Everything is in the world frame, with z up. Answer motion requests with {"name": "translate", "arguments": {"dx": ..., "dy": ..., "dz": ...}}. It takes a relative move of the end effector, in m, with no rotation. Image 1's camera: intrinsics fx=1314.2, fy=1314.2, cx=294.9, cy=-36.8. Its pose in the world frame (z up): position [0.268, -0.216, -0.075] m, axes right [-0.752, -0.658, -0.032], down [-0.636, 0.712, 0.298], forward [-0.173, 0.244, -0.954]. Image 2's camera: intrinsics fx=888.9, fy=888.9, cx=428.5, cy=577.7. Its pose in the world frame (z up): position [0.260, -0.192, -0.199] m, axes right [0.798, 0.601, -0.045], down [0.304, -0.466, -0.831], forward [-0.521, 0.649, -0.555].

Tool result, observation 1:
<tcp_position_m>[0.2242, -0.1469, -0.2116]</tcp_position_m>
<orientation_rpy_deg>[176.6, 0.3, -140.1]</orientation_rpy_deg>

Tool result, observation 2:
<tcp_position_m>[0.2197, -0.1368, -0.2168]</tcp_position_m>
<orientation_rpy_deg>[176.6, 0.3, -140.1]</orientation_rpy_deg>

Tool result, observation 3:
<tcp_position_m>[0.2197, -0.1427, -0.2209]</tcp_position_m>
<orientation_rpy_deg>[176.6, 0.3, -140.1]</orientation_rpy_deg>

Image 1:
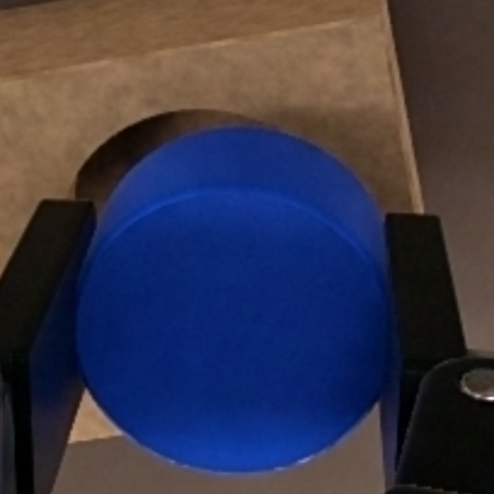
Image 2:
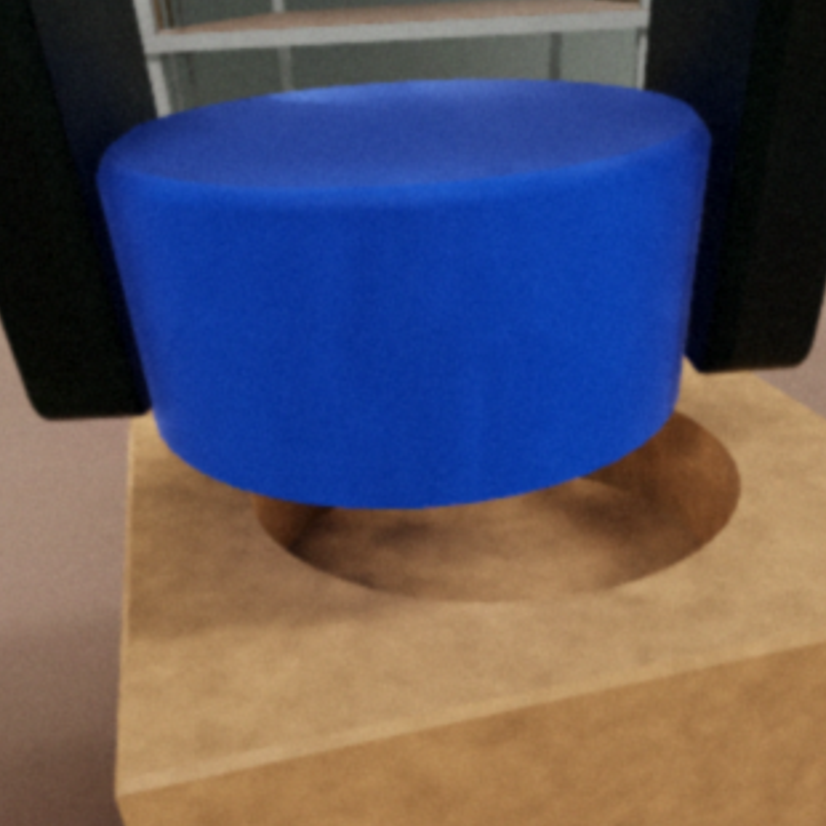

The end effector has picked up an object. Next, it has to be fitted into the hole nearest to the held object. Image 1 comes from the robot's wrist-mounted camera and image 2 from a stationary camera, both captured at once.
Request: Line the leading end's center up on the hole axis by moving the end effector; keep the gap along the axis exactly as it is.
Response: {"name": "translate", "arguments": {"dx": 0.0033, "dy": 0.0050, "dz": 0.0000}}
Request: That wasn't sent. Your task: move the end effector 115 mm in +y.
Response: {"name": "translate", "arguments": {"dx": 0.0000, "dy": 0.1150, "dz": 0.0000}}
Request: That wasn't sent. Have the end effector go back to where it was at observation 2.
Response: {"name": "translate", "arguments": {"dx": 0.0000, "dy": 0.0059, "dz": 0.0041}}
